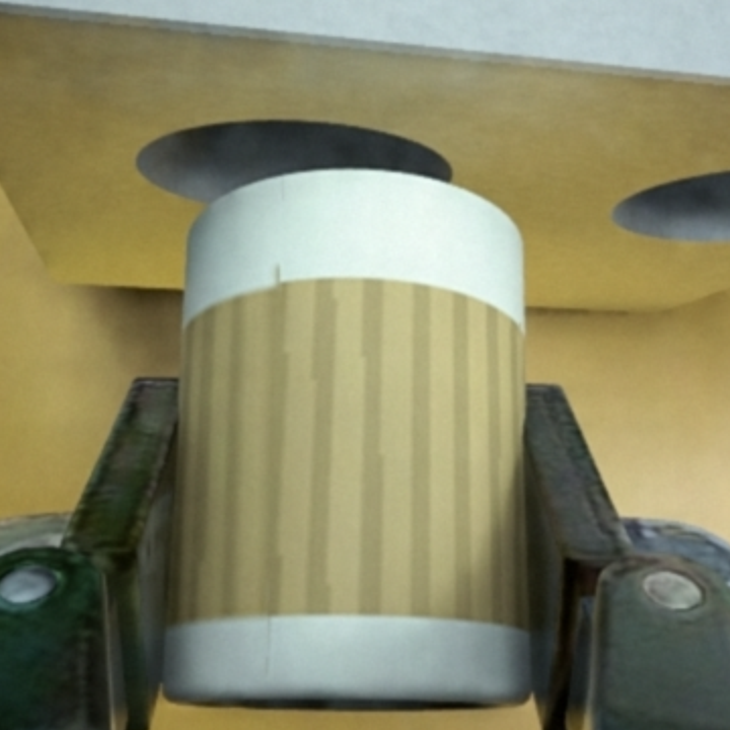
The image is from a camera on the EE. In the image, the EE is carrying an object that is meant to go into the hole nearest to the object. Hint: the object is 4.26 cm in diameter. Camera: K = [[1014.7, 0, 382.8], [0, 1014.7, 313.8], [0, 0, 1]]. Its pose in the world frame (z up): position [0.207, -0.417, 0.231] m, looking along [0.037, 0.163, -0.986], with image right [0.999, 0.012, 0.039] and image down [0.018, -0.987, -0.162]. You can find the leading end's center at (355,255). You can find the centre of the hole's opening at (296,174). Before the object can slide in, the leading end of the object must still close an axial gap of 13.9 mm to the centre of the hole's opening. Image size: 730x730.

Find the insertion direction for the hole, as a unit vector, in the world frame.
[0.00, 1.00, 0.00]
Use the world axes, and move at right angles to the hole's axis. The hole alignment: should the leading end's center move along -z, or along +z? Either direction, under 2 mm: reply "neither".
-z
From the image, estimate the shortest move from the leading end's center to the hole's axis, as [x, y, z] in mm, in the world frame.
[-8.4, 0.0, -10.9]
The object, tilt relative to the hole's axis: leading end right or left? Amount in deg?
1° right
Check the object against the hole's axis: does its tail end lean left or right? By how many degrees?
1° left
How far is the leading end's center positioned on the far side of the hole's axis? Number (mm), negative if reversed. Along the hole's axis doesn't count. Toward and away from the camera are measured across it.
-11.1
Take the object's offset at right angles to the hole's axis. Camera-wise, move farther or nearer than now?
Farther
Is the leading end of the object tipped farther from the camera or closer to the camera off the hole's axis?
farther
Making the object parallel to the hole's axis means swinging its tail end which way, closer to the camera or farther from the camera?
farther
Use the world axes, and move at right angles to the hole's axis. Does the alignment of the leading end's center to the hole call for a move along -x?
yes
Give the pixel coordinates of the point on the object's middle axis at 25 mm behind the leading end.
(352,444)
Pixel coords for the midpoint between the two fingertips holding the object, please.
(351,445)
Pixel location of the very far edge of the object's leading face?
(349,319)
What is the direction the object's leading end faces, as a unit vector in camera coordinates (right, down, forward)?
[0.01, -0.92, 0.39]
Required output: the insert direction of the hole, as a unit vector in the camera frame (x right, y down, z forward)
[0.01, -0.99, 0.16]
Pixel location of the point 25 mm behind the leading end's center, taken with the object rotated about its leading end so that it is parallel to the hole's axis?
(352,451)
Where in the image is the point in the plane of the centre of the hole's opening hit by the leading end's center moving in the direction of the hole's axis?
(357,151)
